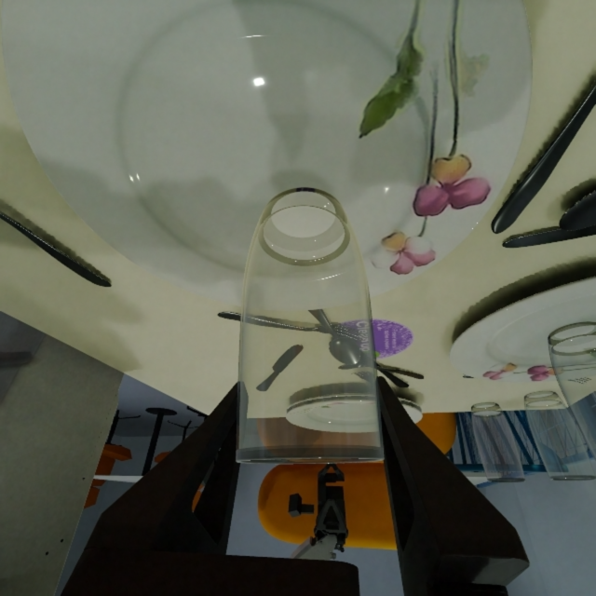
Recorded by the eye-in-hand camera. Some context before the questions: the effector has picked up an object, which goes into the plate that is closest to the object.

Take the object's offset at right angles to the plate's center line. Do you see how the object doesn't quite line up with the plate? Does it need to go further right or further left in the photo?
It needs to go further left.

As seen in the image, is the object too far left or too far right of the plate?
Too far right

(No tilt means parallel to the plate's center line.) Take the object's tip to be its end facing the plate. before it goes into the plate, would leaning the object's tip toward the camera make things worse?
yes

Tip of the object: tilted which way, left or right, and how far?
3° to the left
